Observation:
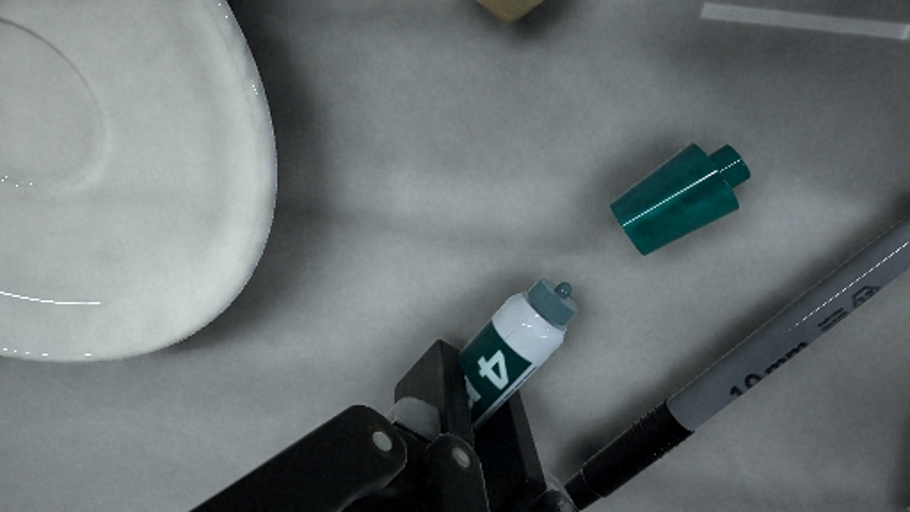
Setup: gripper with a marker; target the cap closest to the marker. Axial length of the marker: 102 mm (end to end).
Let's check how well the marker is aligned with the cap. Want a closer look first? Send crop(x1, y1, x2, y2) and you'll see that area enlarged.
crop(420, 110, 750, 440)
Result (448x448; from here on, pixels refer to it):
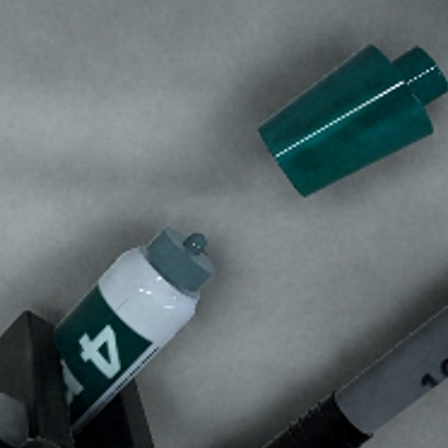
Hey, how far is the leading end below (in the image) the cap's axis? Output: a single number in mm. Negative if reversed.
+3.8
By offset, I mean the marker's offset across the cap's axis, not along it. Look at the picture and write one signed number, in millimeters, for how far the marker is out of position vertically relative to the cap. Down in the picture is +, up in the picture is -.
+3.8 mm
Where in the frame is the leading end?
[203, 234]
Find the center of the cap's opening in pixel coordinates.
[279, 163]
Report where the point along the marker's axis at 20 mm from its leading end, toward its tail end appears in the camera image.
[132, 310]
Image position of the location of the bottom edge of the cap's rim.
[301, 195]
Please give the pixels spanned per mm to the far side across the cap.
0.3
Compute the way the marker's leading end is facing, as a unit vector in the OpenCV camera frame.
[0.62, -0.73, -0.27]
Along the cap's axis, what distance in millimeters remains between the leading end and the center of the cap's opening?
18.4 mm
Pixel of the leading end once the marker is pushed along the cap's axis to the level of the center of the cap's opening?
[292, 180]
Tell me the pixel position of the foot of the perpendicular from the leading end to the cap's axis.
[190, 218]
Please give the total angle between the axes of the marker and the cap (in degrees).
15
